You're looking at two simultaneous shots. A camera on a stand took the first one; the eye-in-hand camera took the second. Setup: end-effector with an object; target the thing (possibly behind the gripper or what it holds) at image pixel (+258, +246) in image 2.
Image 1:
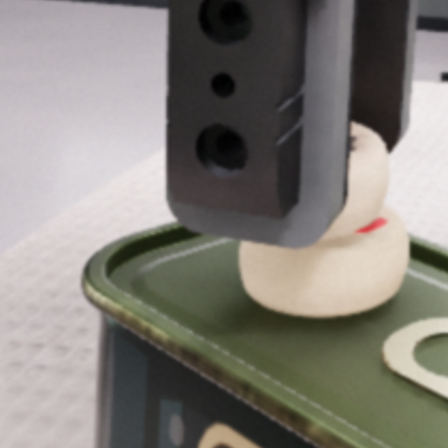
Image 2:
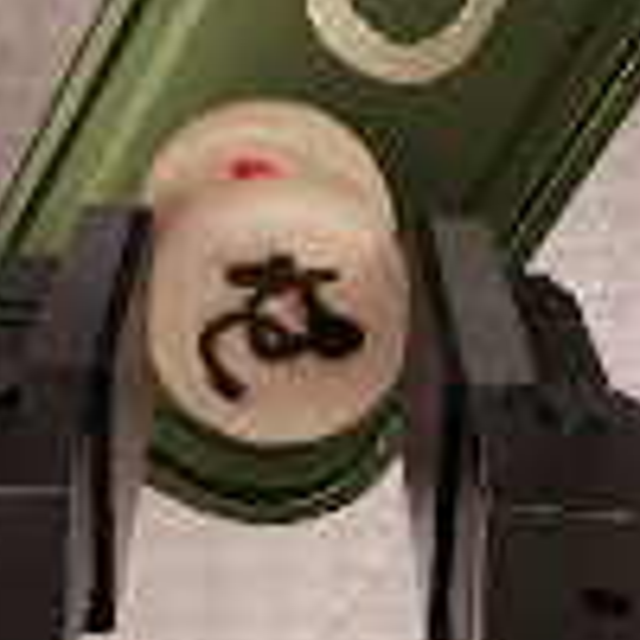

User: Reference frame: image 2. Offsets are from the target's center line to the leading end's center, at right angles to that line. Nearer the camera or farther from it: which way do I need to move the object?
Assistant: Nearer the camera.
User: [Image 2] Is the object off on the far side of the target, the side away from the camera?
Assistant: Yes
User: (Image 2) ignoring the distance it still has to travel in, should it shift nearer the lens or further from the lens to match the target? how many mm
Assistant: nearer the lens, 2.6 mm
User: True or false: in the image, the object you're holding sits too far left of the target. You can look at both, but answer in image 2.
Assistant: False
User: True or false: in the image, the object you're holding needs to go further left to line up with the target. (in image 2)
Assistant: True
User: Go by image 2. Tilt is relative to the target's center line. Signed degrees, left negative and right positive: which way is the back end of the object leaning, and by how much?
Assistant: +6°
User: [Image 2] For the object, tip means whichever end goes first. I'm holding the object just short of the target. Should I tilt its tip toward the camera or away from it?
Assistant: Toward the camera.
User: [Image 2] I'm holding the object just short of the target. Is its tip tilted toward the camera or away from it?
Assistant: Away from the camera.
